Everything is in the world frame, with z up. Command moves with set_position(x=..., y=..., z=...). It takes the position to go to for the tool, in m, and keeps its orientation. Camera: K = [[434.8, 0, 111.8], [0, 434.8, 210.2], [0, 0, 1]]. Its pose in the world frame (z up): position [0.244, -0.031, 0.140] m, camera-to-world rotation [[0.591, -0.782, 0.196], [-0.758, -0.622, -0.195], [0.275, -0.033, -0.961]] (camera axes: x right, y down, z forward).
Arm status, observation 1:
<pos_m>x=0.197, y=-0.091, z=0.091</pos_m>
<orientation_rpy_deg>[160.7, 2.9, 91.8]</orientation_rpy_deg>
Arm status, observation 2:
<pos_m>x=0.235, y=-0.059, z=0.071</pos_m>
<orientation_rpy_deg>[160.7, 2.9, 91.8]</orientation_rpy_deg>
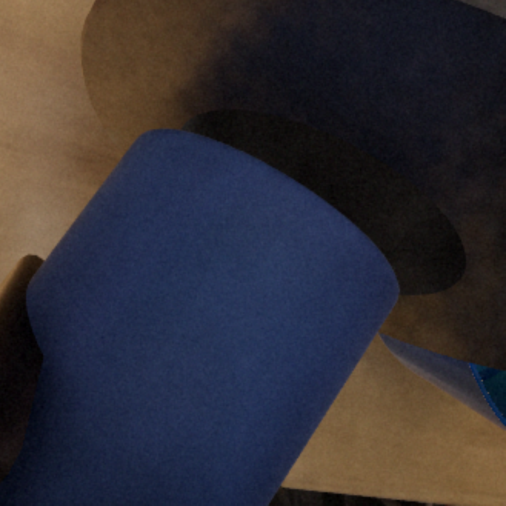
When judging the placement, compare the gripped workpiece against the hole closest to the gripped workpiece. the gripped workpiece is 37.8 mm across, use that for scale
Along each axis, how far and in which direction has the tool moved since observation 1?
x=0.038, y=0.032, z=-0.020

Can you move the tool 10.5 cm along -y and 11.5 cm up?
set_position(x=0.235, y=-0.164, z=0.186)

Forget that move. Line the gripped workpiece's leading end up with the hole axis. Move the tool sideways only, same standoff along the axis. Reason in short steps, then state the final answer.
Now at x=0.235, y=-0.059, z=0.071
Move by x=0.000, y=-0.005, z=0.000
x: 0.235 + 0.000 = 0.235
y: -0.059 - 0.005 = -0.064
z: 0.071 + 0.000 = 0.071
=> set_position(x=0.235, y=-0.064, z=0.071)
